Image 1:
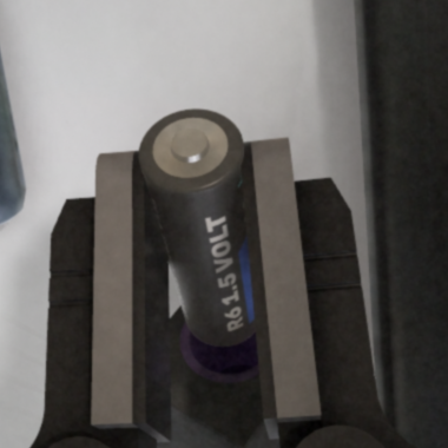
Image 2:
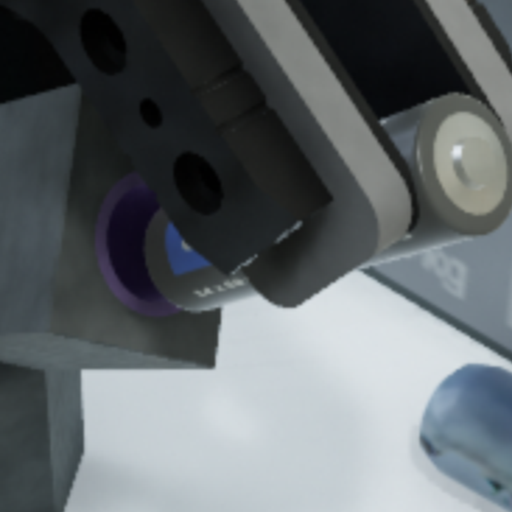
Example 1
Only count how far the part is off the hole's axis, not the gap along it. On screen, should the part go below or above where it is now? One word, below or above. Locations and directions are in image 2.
above
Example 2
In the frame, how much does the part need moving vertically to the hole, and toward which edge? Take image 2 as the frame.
2 mm, toward the top edge
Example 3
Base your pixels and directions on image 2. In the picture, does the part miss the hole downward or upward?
It misses downward in the picture.
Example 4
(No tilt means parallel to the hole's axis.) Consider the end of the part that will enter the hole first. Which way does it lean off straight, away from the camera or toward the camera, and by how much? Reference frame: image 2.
Away from the camera, 3°
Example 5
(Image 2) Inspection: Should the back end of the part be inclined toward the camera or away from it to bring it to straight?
The back end should be inclined 3° away from the camera.
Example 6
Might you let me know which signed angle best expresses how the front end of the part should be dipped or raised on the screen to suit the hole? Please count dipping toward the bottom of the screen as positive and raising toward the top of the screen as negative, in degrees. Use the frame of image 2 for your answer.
-7°
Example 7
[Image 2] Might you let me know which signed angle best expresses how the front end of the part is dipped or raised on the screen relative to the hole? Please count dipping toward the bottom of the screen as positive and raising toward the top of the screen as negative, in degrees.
+7°
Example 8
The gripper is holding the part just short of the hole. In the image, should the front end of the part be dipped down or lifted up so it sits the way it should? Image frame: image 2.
up
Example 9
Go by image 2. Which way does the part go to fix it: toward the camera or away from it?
Toward the camera, 1 mm.
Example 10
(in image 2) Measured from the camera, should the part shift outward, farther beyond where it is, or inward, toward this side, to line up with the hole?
Inward
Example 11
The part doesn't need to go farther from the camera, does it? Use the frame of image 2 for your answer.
No, it doesn't.
